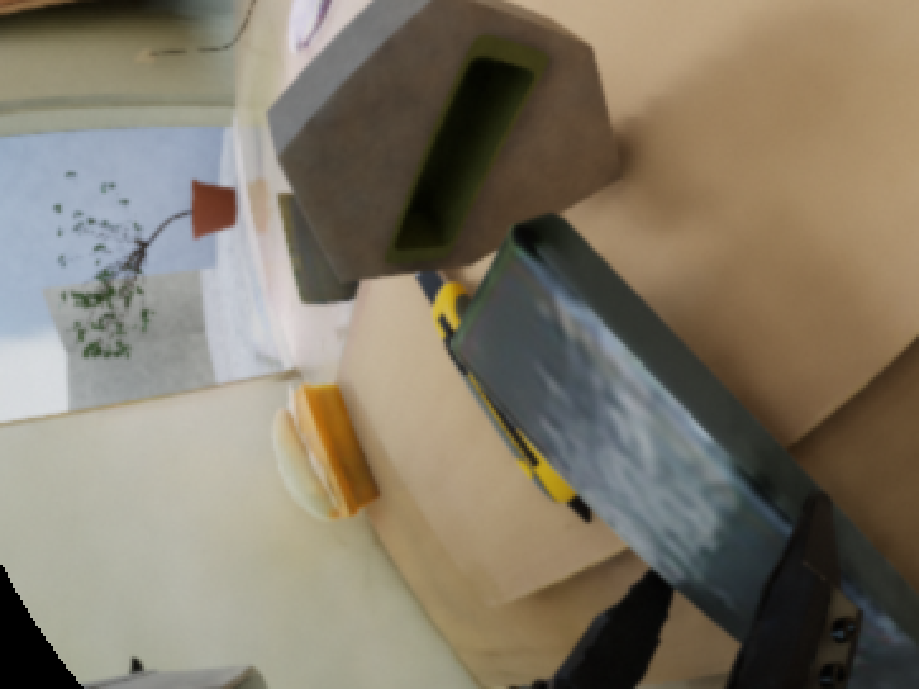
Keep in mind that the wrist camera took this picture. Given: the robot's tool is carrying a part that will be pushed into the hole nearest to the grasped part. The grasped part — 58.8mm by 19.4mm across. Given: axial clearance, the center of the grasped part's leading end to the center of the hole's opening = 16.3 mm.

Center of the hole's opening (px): (457, 164)
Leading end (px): (493, 281)
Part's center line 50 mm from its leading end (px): (607, 408)
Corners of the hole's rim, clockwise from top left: (473, 54), (537, 71), (449, 246), (392, 251)
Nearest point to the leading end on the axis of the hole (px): (487, 203)
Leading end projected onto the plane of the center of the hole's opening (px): (468, 245)
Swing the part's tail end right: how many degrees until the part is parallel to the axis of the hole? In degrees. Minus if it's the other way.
-5
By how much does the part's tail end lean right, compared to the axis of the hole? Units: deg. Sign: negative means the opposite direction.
+5
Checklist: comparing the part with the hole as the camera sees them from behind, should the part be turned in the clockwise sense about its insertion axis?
Yes
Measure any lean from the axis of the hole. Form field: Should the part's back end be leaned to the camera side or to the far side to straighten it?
The back end should be leaned 10° to the camera side.
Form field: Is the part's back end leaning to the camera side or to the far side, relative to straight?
The back end leans 10° to the far side.
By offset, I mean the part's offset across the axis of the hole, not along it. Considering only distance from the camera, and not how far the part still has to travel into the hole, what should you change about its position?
Move it closer to the camera
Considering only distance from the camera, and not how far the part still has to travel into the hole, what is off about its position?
It is too far from the camera
